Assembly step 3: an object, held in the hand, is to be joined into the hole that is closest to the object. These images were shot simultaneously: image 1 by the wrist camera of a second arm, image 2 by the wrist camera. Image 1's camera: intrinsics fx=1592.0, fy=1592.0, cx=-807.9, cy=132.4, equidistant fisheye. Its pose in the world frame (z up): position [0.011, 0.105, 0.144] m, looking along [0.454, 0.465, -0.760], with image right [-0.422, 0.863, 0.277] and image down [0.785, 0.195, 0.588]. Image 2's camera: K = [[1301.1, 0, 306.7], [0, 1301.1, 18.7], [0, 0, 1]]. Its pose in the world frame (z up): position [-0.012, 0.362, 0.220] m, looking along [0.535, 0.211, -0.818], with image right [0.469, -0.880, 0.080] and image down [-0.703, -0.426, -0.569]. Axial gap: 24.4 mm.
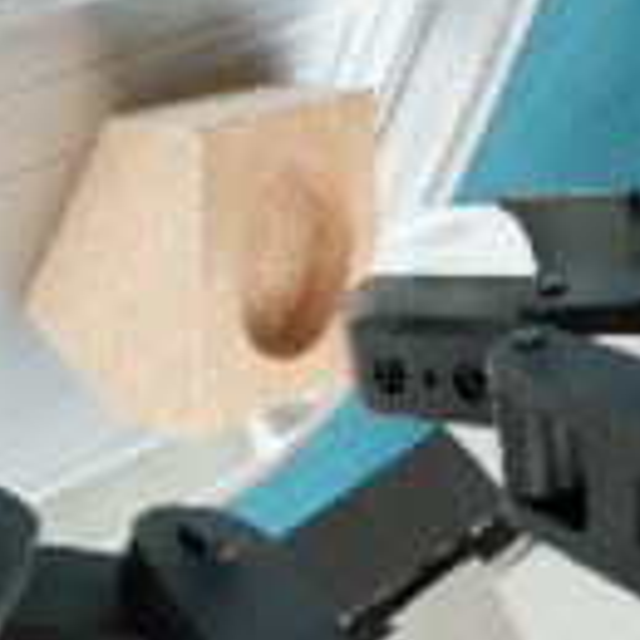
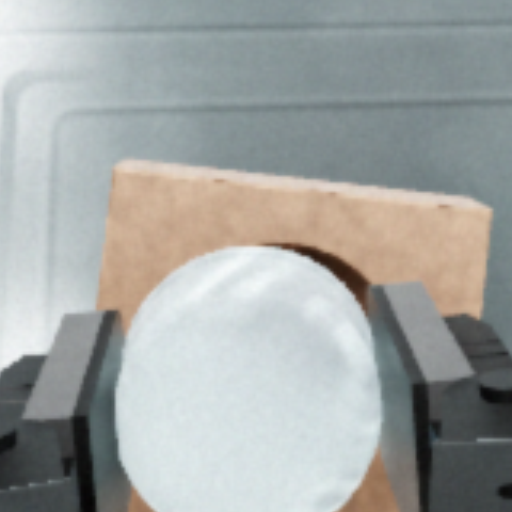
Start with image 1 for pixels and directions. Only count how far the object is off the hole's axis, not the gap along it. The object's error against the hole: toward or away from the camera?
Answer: Away

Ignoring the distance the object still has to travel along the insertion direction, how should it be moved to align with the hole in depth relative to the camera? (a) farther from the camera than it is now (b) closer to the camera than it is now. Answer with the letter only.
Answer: b

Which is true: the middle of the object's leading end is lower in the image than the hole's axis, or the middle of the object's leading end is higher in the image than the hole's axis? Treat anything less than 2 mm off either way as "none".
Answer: Lower

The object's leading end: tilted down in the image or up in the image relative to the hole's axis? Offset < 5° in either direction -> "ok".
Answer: Down

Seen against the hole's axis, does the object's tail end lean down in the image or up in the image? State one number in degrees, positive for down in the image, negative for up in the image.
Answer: -7

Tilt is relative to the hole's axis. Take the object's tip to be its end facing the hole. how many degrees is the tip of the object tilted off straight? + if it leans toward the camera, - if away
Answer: -5°

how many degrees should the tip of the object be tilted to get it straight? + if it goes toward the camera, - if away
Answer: +5°
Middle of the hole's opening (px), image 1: [297, 259]
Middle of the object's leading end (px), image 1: [418, 302]
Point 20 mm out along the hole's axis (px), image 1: [384, 274]
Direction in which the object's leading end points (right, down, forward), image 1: [-0.18, 0.06, 0.98]
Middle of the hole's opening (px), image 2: [277, 368]
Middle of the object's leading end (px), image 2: [249, 366]
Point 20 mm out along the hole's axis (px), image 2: [280, 402]
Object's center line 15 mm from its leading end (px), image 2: [252, 413]
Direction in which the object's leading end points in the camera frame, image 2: [-0.07, -0.10, 0.99]
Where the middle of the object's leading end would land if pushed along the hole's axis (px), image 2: [249, 329]
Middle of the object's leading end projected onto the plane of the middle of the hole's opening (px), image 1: [311, 282]
